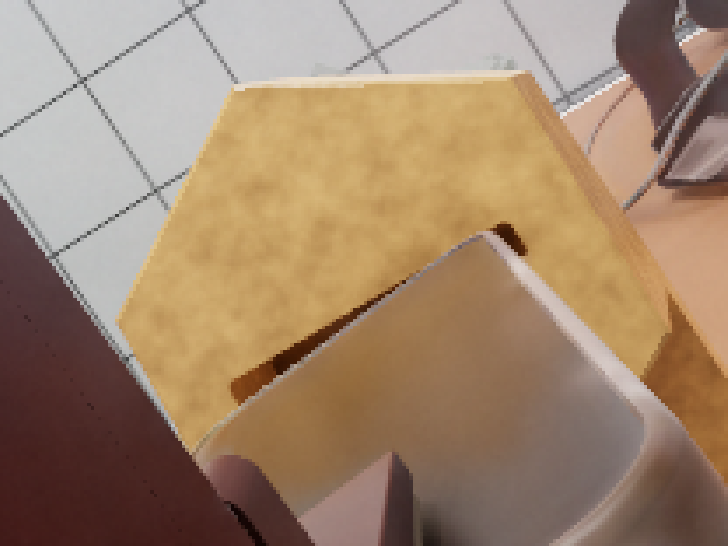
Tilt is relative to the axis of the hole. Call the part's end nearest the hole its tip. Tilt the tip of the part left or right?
Right

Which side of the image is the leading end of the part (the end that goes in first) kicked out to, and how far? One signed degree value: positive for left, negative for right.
13°

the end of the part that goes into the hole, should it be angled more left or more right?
right

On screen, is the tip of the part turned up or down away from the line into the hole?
down

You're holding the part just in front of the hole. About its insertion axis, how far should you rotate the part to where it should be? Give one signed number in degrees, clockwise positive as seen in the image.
+5°
